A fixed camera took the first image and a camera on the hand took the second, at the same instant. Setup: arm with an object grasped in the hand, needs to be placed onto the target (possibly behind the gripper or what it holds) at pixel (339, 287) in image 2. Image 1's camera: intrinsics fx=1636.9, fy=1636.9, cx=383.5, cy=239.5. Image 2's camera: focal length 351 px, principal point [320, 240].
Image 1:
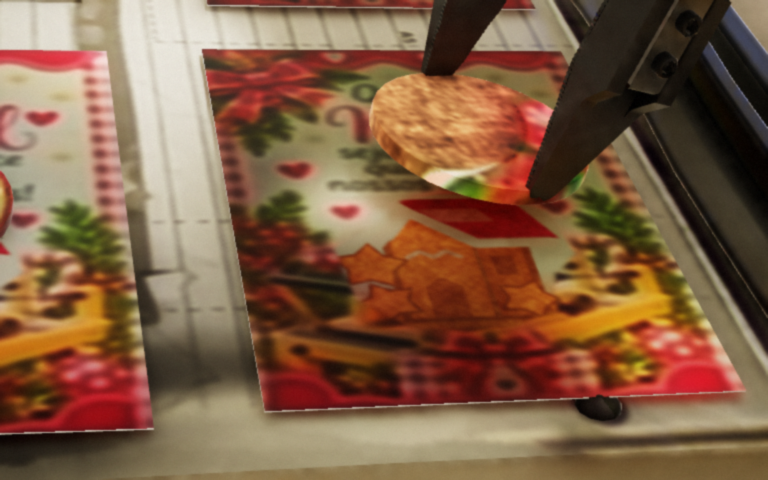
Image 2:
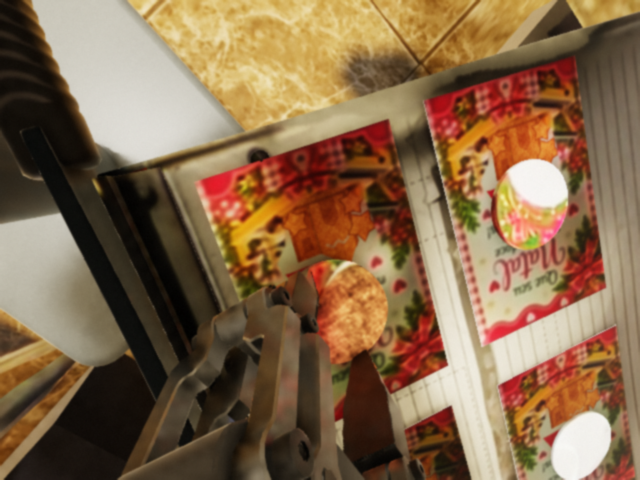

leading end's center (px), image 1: [477, 143]
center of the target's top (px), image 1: [439, 198]
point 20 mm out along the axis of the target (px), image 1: [451, 125]
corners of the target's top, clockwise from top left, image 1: [199, 44], [561, 50], [750, 396], [263, 410]
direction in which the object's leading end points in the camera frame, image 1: [-0.24, 0.82, 0.52]
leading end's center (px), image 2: [333, 311]
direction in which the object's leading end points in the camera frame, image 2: [-0.13, -0.20, 0.97]
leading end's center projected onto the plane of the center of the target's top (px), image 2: [327, 303]
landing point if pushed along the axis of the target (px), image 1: [470, 184]
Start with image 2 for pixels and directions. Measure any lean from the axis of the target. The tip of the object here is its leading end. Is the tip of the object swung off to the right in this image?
Yes.
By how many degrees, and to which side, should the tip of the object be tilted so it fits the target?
7° to the left
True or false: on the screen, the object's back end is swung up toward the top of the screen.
False
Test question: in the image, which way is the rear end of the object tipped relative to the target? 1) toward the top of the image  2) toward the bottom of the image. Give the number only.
2
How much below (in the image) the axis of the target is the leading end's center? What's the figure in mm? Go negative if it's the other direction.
9
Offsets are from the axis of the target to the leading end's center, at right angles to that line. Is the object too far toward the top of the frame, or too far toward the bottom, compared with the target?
Too far toward the bottom
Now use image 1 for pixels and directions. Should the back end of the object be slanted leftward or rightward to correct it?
It should be slanted leftward.
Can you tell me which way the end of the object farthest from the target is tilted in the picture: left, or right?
Right
